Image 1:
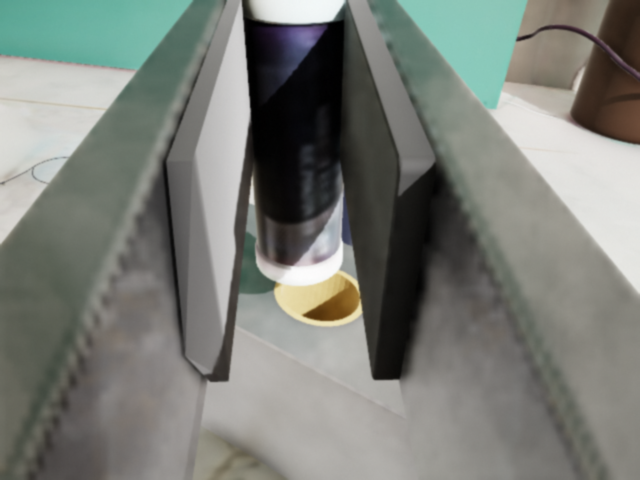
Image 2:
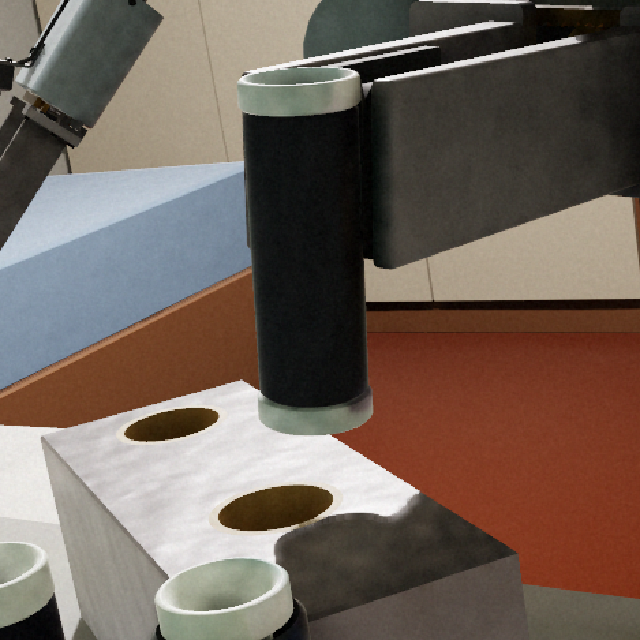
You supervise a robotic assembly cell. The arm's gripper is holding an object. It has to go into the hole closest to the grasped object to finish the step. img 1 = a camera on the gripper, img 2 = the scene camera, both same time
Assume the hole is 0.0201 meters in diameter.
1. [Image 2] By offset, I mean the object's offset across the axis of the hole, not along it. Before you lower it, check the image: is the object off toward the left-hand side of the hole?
No
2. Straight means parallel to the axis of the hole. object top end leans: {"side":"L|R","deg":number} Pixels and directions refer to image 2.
{"side":"R","deg":6}
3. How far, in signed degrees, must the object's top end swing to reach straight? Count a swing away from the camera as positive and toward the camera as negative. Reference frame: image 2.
+3°
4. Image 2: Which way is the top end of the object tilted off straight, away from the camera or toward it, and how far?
Toward the camera, 3 degrees
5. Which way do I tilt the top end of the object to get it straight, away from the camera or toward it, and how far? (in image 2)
Away from the camera, 3 degrees
